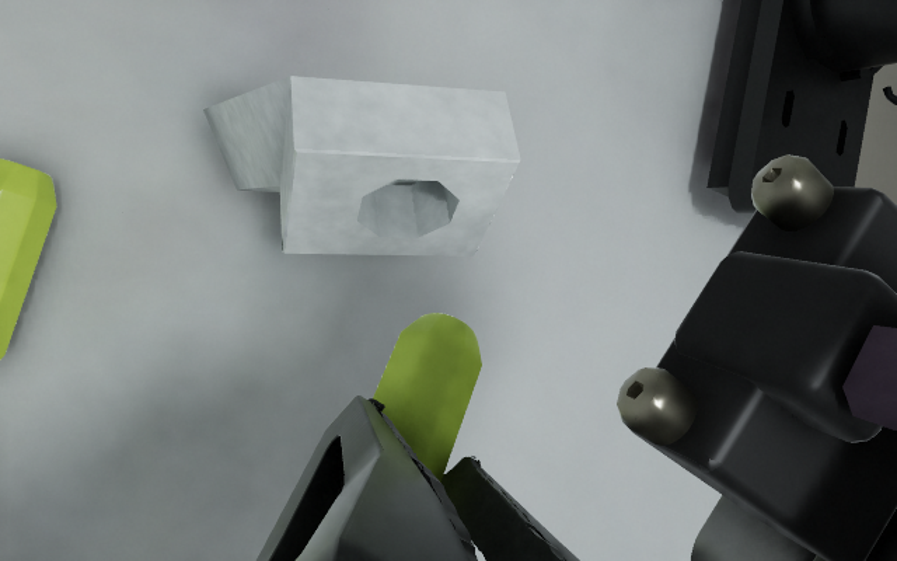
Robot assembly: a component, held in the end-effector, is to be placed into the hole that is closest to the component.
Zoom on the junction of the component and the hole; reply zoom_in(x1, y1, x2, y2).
zoom_in(230, 40, 630, 440)
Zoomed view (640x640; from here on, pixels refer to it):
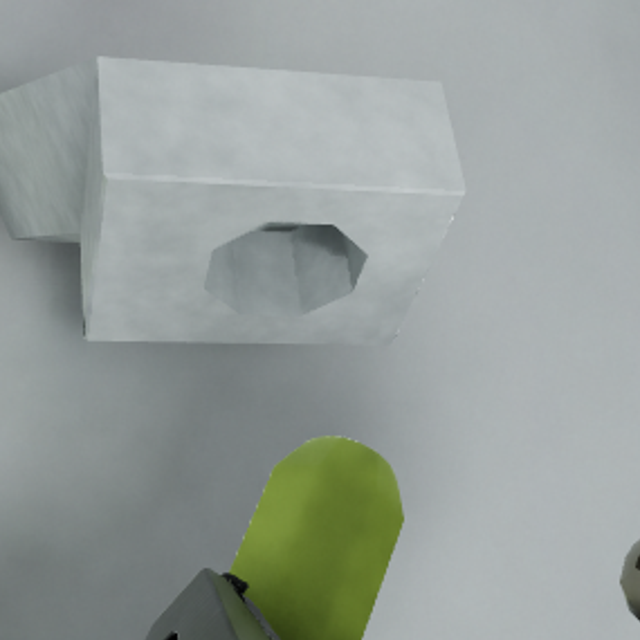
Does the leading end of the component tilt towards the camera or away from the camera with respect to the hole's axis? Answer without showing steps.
away
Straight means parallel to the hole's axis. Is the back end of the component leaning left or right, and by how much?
Left, 26°
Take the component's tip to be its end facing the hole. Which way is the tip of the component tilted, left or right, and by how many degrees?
Right, 26 degrees
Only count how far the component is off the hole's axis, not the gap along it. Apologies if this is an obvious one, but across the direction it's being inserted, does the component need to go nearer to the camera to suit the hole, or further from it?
nearer
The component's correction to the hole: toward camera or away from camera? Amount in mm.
Toward camera, 1 mm.
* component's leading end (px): (350, 461)
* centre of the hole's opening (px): (285, 271)
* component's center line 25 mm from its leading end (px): (286, 624)
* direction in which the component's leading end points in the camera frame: [0.32, -0.79, 0.52]
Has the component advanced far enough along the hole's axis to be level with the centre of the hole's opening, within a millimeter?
no
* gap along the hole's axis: 32 mm
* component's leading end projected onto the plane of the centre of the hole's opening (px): (321, 271)
